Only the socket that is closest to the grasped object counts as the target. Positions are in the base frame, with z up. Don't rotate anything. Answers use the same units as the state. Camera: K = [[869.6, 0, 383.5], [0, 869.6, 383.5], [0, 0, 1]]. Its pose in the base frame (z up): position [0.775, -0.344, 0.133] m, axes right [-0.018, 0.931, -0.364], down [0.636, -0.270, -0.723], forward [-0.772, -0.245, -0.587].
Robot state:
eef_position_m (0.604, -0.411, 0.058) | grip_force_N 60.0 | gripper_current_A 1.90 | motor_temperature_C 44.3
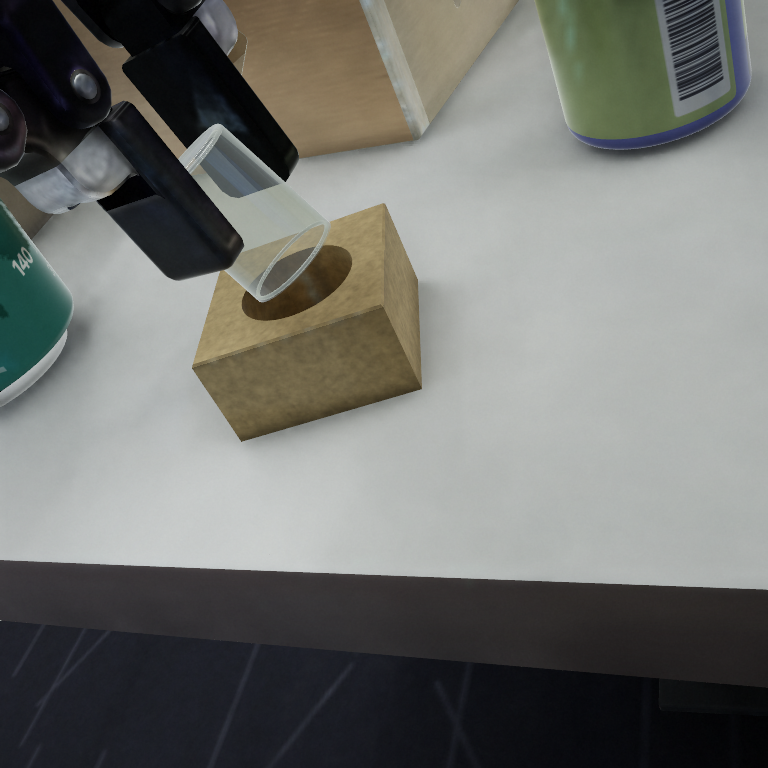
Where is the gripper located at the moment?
(0.604, -0.411, 0.058)
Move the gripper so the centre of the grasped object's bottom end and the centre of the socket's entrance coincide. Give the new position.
(0.604, -0.413, 0.053)
